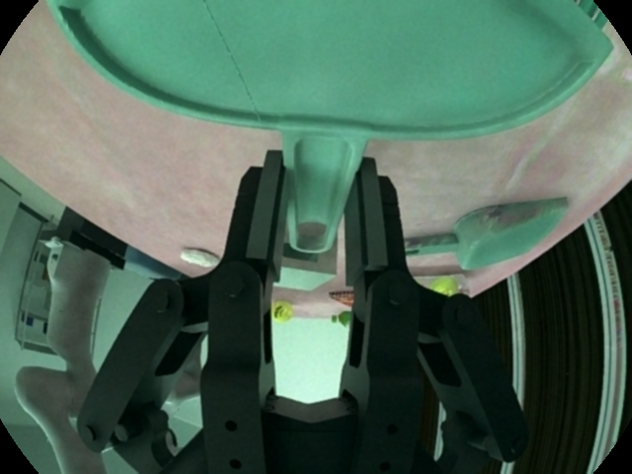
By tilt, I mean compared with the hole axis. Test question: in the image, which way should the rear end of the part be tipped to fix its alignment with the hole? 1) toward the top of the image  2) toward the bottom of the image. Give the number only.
2
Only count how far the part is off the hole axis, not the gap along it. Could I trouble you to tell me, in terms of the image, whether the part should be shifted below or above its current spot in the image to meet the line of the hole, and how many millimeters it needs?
Above, 3 mm
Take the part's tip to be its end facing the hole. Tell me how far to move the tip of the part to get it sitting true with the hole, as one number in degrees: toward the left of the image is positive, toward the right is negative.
15°
